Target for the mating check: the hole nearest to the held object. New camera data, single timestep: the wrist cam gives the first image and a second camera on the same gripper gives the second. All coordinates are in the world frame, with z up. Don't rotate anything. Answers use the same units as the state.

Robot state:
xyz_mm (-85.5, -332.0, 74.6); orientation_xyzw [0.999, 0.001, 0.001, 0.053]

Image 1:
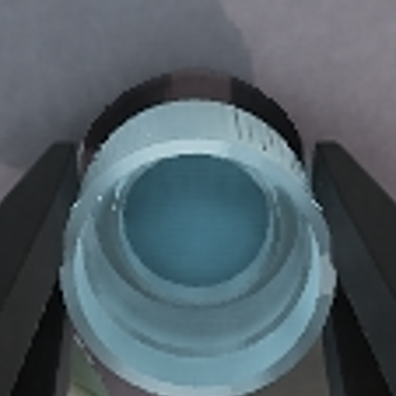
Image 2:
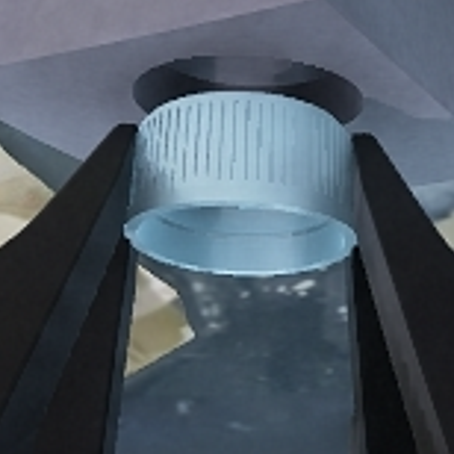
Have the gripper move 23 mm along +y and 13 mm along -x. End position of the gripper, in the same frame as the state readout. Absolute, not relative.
(-98.5, -309.0, 74.6)
